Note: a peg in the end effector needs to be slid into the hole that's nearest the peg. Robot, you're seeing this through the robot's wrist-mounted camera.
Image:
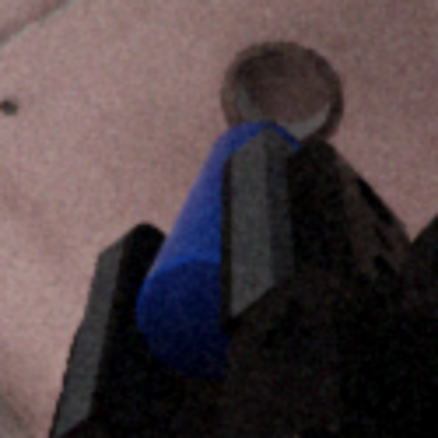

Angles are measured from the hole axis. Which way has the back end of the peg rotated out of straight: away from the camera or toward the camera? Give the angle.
Toward the camera, 8°
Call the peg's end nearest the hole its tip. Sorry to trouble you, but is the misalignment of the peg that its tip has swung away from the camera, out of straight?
Yes
